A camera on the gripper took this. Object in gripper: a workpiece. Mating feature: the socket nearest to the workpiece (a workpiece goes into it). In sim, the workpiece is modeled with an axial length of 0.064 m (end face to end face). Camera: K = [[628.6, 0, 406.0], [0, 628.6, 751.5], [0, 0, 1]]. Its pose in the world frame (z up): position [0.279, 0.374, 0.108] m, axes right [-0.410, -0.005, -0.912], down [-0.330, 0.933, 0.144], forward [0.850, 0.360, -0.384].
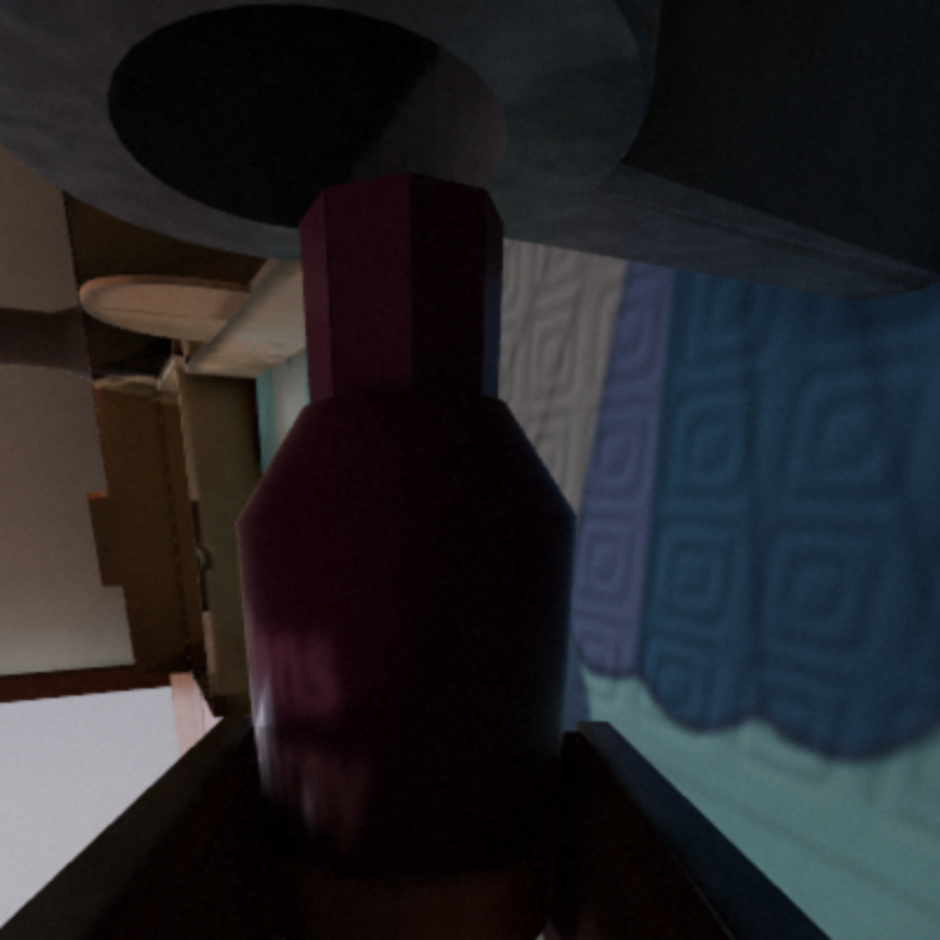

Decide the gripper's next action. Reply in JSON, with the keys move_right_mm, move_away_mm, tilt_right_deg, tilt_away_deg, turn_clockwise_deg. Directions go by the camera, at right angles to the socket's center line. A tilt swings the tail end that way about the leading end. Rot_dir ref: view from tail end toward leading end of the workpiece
{"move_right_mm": -7.0, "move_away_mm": 8.0, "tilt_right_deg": -1, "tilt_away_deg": 1, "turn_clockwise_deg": 0}
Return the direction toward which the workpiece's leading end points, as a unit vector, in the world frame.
[0.02, -1.00, 0.02]
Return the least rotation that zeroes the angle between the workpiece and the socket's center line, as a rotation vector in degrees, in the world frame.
[1, 0, -1]
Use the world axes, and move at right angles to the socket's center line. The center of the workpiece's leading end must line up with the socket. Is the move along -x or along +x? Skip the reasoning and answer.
+x
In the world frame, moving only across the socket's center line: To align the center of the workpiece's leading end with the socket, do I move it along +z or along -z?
+z
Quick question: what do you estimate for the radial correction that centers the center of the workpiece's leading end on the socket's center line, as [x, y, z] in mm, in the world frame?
[10.0, 0.0, 3.7]
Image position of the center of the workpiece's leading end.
[402, 223]
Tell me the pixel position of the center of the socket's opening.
[315, 150]
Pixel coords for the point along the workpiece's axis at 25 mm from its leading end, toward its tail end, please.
[407, 556]
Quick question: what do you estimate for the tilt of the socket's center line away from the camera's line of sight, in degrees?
68
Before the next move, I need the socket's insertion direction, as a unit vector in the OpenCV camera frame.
[0.00, -0.93, -0.36]
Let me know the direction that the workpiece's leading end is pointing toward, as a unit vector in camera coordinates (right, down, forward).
[-0.02, -0.94, -0.35]
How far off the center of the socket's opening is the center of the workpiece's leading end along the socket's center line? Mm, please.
7.6 mm
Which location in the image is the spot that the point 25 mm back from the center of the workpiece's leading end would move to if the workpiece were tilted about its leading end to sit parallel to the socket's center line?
[401, 556]
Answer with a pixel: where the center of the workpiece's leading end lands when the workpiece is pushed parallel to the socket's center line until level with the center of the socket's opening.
[402, 96]
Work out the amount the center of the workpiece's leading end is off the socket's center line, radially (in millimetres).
10.6
